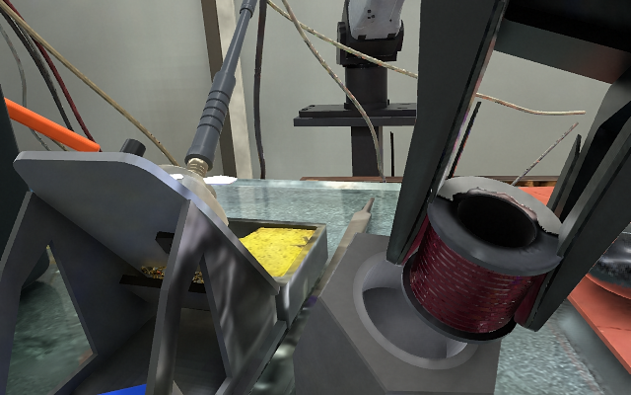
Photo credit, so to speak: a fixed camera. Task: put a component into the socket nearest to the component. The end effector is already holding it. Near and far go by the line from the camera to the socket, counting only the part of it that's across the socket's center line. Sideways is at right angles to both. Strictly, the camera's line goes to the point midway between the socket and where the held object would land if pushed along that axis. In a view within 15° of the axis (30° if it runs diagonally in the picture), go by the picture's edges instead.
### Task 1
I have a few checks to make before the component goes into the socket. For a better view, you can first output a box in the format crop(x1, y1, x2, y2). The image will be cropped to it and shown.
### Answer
crop(240, 75, 560, 395)
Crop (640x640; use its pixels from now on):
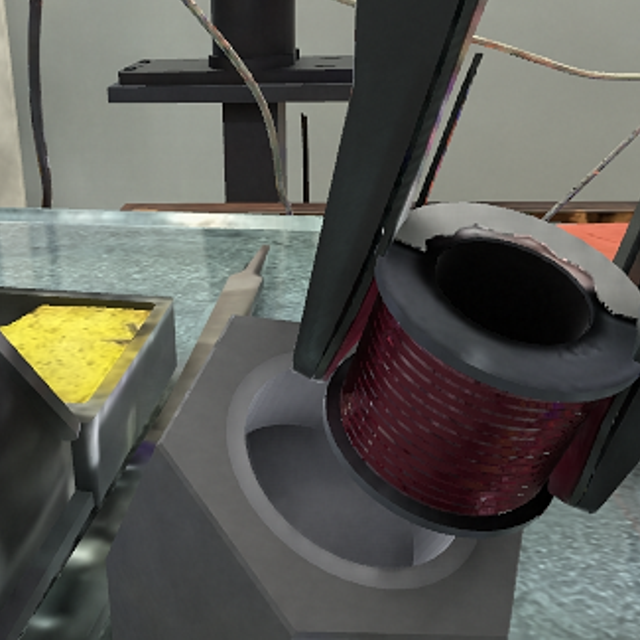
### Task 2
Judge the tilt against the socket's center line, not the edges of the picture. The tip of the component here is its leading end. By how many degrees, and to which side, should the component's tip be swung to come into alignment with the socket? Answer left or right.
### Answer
8.0 degrees, left
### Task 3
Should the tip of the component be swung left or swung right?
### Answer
It should be swung left.
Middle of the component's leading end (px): [437, 434]
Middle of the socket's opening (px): [355, 457]
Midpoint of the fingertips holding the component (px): [447, 422]
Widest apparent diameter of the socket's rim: 246 px
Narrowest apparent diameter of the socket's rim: 173 px
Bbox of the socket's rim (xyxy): [245, 364, 465, 568]
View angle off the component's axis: 45.0°
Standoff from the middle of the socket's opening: 9.4 mm
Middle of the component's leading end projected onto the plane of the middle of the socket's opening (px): [406, 472]
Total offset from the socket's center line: 7.4 mm
